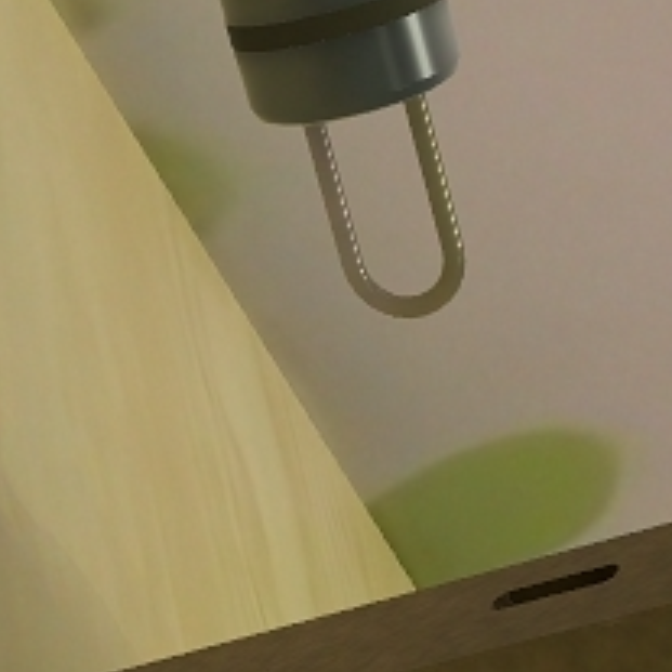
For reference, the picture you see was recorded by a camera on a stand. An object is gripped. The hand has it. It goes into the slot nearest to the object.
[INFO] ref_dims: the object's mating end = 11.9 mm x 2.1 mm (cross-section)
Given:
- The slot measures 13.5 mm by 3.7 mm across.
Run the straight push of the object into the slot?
Not yet. Swing the object's back end 9 deg to the left, pivoting on its leading end. Shift the object 1.3 mm to the right and 1.2 mm away from the viewer. Then push it straight in.
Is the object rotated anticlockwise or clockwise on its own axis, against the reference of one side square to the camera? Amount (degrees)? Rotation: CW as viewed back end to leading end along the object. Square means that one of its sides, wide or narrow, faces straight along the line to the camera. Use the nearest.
22 deg clockwise
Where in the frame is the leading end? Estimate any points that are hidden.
x=418, y=317
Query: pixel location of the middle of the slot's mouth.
x=554, y=587
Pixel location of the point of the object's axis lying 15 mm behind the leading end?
x=376, y=158
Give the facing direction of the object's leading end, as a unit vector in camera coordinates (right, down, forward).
[0.23, 0.89, 0.39]
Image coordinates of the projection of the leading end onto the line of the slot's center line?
x=430, y=308
